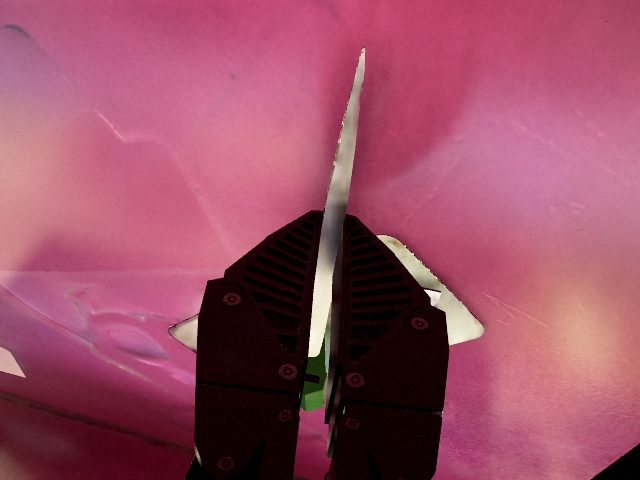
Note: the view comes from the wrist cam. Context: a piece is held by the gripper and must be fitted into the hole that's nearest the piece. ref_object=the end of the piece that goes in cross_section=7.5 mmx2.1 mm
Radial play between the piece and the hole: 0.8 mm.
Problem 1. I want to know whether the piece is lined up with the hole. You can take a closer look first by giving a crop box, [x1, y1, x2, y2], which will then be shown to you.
[250, 300, 360, 410]
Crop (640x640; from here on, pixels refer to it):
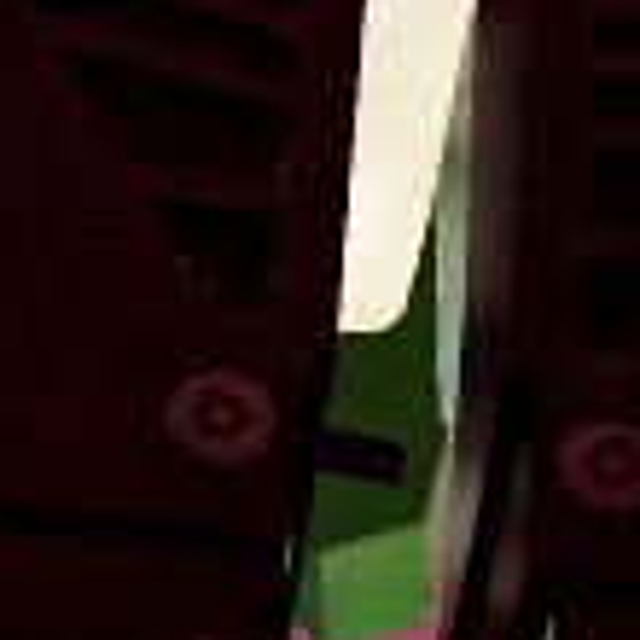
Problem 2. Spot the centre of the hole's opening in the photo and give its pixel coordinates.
[345, 453]
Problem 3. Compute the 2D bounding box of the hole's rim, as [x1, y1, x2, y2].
[283, 421, 408, 486]
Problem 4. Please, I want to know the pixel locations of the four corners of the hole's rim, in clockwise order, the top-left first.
[295, 421], [408, 444], [397, 486], [283, 463]
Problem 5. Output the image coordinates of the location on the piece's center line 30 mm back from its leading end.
[396, 62]
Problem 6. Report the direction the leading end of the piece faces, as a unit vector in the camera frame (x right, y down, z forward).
[-0.12, 0.73, 0.68]
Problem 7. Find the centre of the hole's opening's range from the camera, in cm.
25.2 cm
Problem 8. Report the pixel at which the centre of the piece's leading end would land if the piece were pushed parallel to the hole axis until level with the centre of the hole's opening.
[356, 426]
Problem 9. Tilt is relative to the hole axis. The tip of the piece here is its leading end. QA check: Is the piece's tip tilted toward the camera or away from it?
The tip is tilted 4° toward the camera.
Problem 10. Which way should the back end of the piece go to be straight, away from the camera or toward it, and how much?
Toward the camera, 4 degrees.
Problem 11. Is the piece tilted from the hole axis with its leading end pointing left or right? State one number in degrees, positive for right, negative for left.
-8
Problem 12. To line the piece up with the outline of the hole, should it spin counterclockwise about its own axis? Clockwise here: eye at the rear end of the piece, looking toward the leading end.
no
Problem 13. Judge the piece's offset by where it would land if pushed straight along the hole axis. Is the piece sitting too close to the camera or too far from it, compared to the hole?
Too far
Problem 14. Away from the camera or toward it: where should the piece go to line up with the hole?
Toward it
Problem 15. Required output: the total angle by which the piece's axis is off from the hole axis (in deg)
9°
